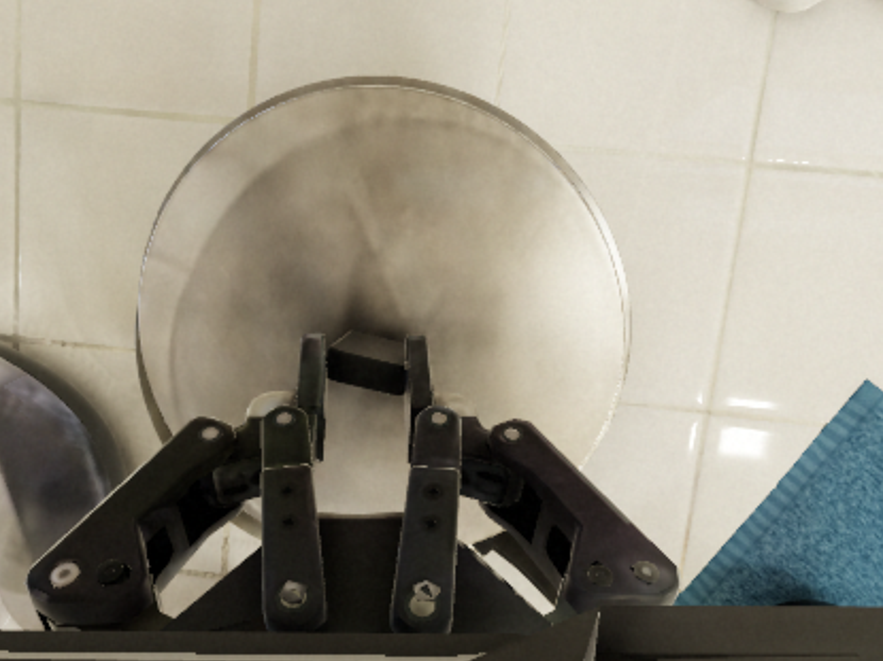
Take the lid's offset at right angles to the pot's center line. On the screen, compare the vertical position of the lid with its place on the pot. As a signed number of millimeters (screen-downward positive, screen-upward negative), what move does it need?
+5.2 mm
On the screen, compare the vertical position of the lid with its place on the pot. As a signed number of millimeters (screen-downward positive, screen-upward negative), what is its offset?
-5.2 mm
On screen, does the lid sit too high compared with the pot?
Yes
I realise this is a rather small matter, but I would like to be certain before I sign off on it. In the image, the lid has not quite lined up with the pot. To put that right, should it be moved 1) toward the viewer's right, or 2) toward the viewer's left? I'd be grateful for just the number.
2
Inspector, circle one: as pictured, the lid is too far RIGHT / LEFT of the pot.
Right
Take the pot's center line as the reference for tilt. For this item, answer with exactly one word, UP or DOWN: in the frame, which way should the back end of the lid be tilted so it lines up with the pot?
UP
